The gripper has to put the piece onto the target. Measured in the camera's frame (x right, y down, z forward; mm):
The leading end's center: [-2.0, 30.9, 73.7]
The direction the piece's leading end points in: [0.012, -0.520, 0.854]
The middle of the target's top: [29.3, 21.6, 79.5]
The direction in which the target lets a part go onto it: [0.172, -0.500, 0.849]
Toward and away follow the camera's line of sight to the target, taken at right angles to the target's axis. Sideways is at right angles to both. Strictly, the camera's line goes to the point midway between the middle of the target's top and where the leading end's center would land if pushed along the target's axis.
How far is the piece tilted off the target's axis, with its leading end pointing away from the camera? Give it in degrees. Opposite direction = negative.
-1.5
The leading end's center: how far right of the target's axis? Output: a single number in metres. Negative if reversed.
-0.030
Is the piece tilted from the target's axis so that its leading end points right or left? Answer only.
left
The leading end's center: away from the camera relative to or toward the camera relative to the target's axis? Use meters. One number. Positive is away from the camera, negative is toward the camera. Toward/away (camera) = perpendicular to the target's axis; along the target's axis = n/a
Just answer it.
0.003
